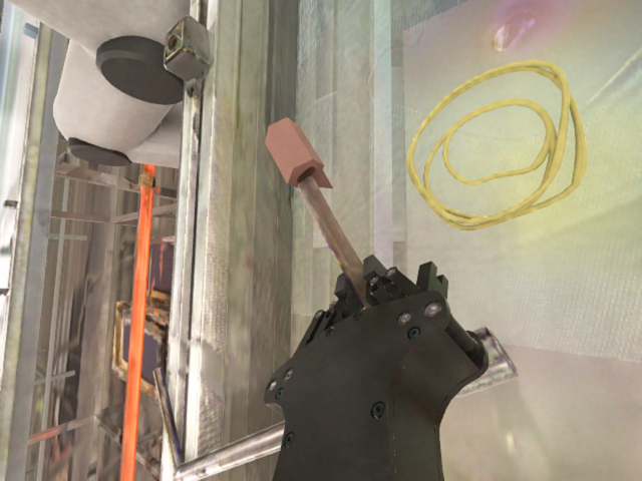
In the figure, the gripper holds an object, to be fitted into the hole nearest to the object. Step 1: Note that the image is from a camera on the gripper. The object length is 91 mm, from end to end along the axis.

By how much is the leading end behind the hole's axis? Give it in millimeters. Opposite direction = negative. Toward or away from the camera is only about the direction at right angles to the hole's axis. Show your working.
Leading end at x=304, y=181, hole at x=306, y=175
Gap along the axis ≈ 0.6 mm
Pushed straight in, it lands at x=304, y=180
Its miss has a component of 3.8 px away from the viewer
Scale that way ≈ 0.92 px/mm
Offset = 3.8 / 0.92 = 4.1 mm
=> 4.1

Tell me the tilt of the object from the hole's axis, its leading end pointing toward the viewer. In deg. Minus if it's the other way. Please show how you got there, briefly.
If it were straight, the object would be seen about 55° from end-on
It's seen about 65° from end-on
Its tail end leans 65 - 55 = 10° away from the viewer, so its leading end points toward the viewer
=> 10

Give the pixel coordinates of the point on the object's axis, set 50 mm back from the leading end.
x=342, y=247

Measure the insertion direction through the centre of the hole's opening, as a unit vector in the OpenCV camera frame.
[-0.44, -0.81, 0.38]

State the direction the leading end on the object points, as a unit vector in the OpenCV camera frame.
[-0.48, -0.85, 0.22]

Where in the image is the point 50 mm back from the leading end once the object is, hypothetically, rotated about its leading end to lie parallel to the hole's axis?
x=340, y=244
